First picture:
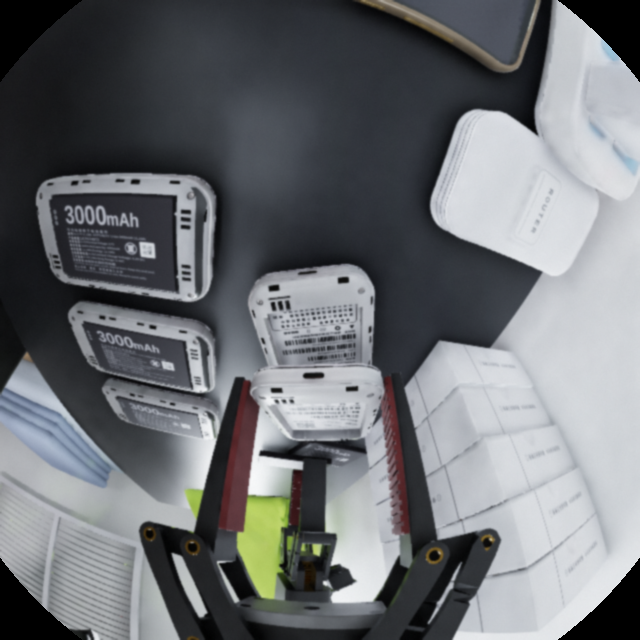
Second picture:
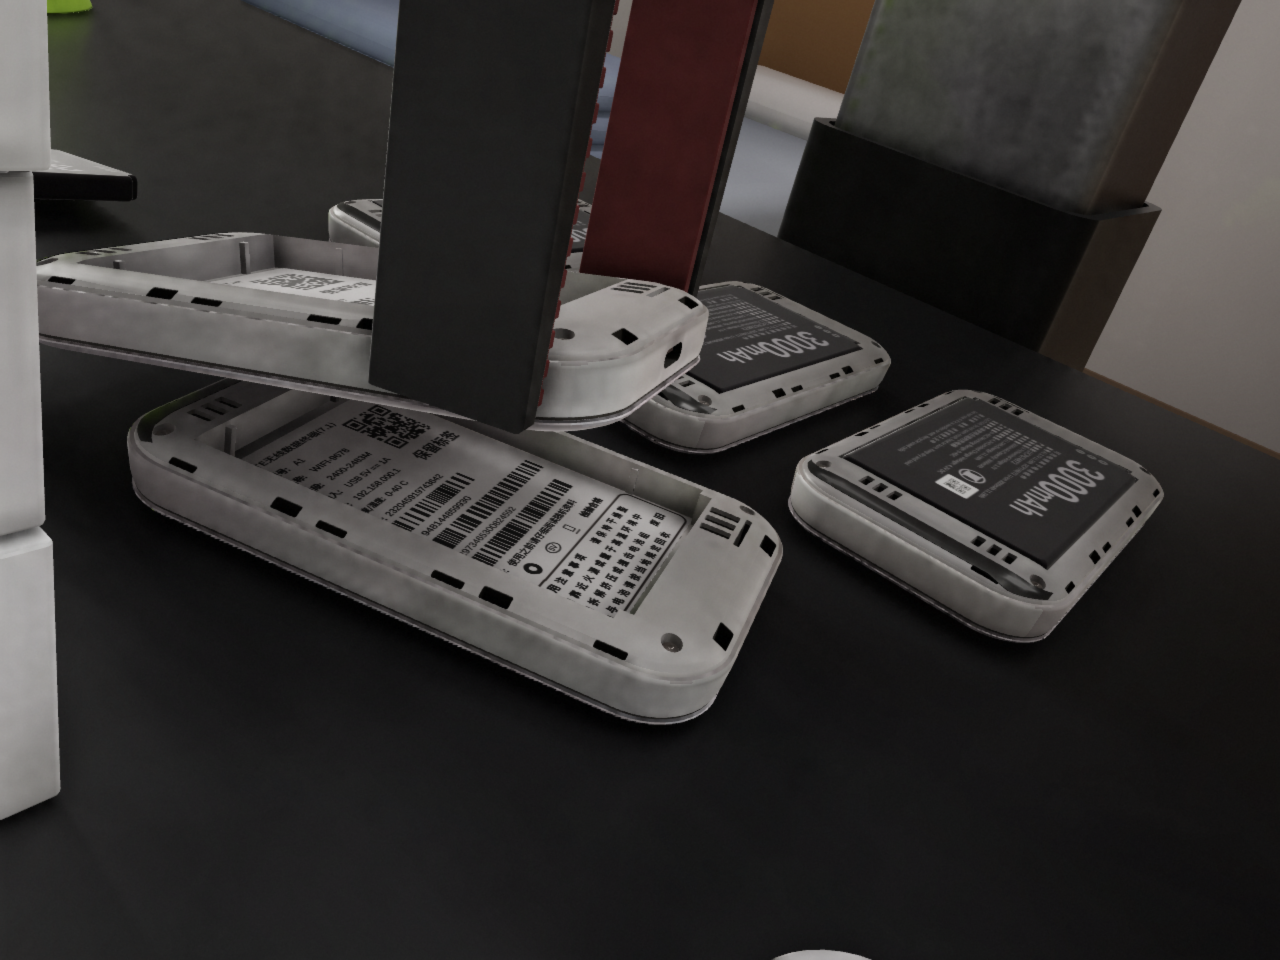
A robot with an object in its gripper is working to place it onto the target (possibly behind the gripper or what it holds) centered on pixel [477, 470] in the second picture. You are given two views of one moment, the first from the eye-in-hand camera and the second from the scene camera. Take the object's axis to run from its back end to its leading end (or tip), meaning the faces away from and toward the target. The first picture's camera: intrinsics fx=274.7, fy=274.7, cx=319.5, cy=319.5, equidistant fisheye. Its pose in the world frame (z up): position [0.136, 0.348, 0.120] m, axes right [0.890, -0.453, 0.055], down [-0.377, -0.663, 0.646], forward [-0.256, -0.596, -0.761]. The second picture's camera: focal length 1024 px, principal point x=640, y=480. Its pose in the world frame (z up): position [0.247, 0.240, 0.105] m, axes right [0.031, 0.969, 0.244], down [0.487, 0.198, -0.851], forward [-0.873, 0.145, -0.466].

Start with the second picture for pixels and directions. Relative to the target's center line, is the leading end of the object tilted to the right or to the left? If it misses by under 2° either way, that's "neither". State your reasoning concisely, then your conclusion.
Leading end at x=376, y=354
10 mm back along its center line: x=375, y=297
If it were straight, that would be at x=383, y=301
The difference has a component of 9.5 px to the left
At about 6.01 px/mm, that's 9.5 / 6.01 = 1.6 mm
Its back end leans asin(1.6 / 10) = 9° that way, so its leading end points to the right
=> right
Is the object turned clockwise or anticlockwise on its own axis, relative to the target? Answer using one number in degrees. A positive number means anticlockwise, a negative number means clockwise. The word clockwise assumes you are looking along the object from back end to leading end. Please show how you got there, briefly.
Across its leading end, its midline runs from x=136, y=316 to x=660, y=399
Matched to the target, that would run from x=133, y=317 to x=661, y=398
So it's rolled about 1° clockwise
=> -1
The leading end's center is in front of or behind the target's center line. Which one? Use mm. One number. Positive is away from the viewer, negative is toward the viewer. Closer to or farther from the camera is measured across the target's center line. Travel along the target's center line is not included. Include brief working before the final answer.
The second picture: leading end at x=376, y=354, target at x=477, y=470
The first picture: leading end at x=322, y=402, target at x=319, y=360
Let g be the gap along the axis, d the offset away from the second picture's camera, and s the offset to the right in the second picture
s ≈ -20.5 mm
In the second picture it looks 16.7 mm out along the axis: 0.87 g + 0.49 d + 0.03 s = 16.7
In the first picture it looks -0.1 mm across the axis (right is positive): -0.88 d - 0.48 s = -0.1
Solving: g = 13.5 mm, d = 11.3 mm
=> 11.3
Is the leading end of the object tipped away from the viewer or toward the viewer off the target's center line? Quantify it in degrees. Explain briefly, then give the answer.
If it were straight, the object would be seen about 66° from end-on
It's seen about 76° from end-on
Its back end leans 76 - 66 = 10° away from the viewer, so its leading end points toward the viewer
=> toward, 10°
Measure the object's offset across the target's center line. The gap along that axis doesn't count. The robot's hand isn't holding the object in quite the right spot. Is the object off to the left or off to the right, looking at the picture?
It's off to the left.
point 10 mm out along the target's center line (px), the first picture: x=320, y=373
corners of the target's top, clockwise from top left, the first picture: x=247, y=292, x=370, y=278, x=365, y=402, x=287, y=410
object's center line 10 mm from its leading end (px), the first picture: x=322, y=417
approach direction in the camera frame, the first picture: [-0.05, -0.65, 0.76]
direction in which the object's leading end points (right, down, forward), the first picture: [0.00, -0.80, 0.60]
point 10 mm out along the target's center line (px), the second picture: x=487, y=421
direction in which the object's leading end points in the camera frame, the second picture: [-0.07, 0.94, 0.35]
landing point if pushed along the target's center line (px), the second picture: x=367, y=422
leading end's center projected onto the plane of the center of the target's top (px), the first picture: x=321, y=384
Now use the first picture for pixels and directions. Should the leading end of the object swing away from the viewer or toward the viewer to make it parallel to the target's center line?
away
